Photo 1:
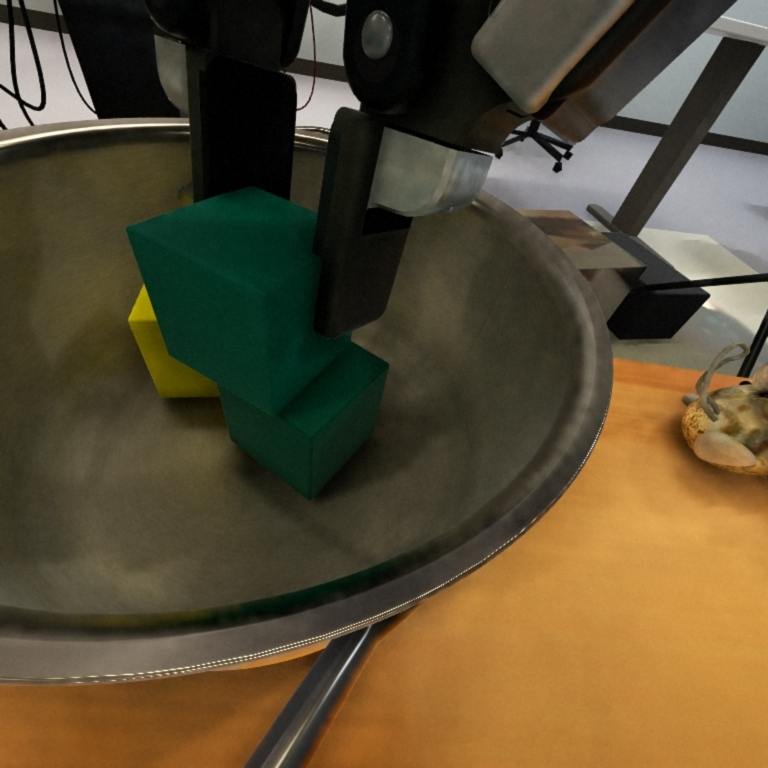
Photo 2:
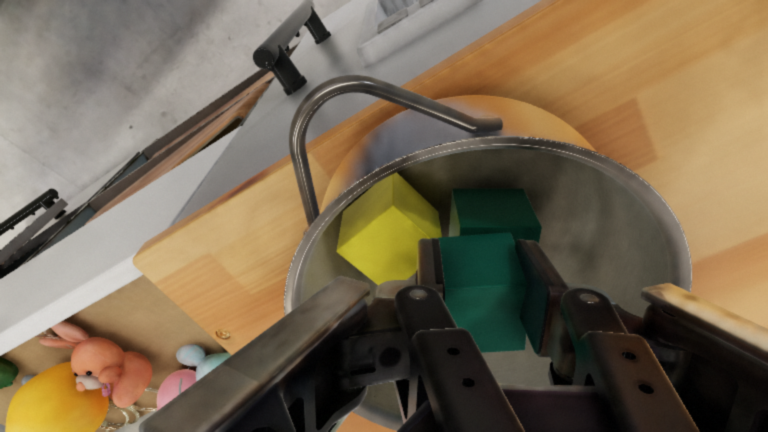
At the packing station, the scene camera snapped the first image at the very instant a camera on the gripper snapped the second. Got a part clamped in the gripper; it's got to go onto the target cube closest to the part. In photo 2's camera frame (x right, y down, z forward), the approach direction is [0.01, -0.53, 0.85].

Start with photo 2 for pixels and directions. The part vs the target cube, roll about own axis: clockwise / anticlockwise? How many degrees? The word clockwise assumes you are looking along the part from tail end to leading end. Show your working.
Across its leading end, its midline runs from (431, 269) to (509, 264)
Matched to the target cube, that would run from (431, 266) to (509, 267)
So it's rolled about 5° anticlockwise
Final answer: anticlockwise, 5°
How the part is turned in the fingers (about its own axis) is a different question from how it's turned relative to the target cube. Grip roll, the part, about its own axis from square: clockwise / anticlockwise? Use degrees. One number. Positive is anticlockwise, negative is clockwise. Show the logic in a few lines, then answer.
Across its leading end, its midline runs from (431, 269) to (509, 264)
Square in the fingers, that would run from (431, 265) to (509, 268)
So it's rolled about 7° anticlockwise
Final answer: 7
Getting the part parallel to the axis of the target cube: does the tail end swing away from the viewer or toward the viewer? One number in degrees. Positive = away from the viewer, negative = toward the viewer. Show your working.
If it were straight, the part would be seen about 39° from end-on
It's seen about 38° from end-on
Its tail end leans 39 - 38 = 1° toward the viewer, so its leading end points away from the viewer
Final answer: 1
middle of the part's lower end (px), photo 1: (266, 349)
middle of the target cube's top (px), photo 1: (306, 364)
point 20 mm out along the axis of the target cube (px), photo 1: (306, 292)
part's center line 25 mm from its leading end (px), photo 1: (257, 251)
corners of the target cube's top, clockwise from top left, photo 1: (210, 366), (302, 310), (391, 363), (311, 439)
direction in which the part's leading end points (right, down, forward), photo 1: [-0.16, 0.68, 0.72]
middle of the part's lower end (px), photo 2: (470, 266)
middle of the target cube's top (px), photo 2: (496, 259)
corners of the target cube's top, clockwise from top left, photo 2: (460, 226), (543, 226), (530, 290), (454, 289)
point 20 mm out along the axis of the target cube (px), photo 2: (507, 295)
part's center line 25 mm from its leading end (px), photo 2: (480, 312)
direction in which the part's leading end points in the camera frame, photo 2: [0.02, -0.52, 0.85]
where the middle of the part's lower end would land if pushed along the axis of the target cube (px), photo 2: (469, 265)
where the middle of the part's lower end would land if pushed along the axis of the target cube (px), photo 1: (266, 351)
